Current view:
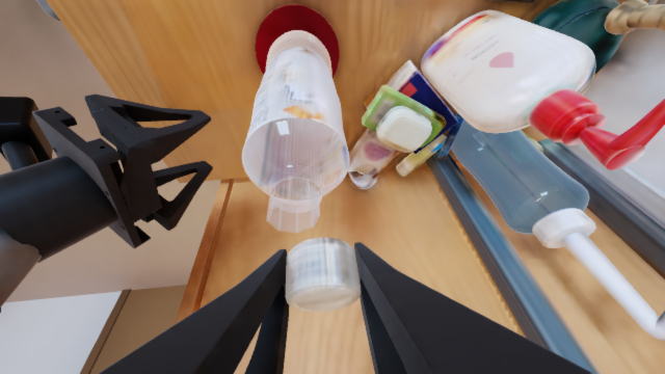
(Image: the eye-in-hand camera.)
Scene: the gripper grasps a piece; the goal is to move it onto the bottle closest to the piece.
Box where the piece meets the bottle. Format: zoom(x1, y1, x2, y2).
zoom(230, 140, 390, 300)
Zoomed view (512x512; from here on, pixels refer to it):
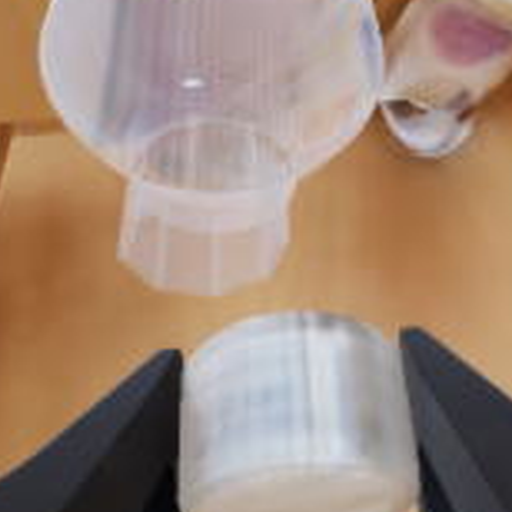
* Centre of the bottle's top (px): (203, 249)
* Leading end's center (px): (293, 363)
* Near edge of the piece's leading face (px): (296, 306)
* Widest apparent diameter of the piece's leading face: 202 px
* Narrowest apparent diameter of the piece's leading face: 103 px
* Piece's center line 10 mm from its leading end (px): (297, 435)
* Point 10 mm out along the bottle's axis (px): (201, 310)
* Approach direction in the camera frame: [-0.08, -0.71, 0.70]
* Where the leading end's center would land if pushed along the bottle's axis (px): (287, 272)
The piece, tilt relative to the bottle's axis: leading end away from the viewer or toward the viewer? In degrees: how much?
0°
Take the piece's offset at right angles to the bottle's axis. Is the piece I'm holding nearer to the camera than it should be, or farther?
It's farther than it should be.
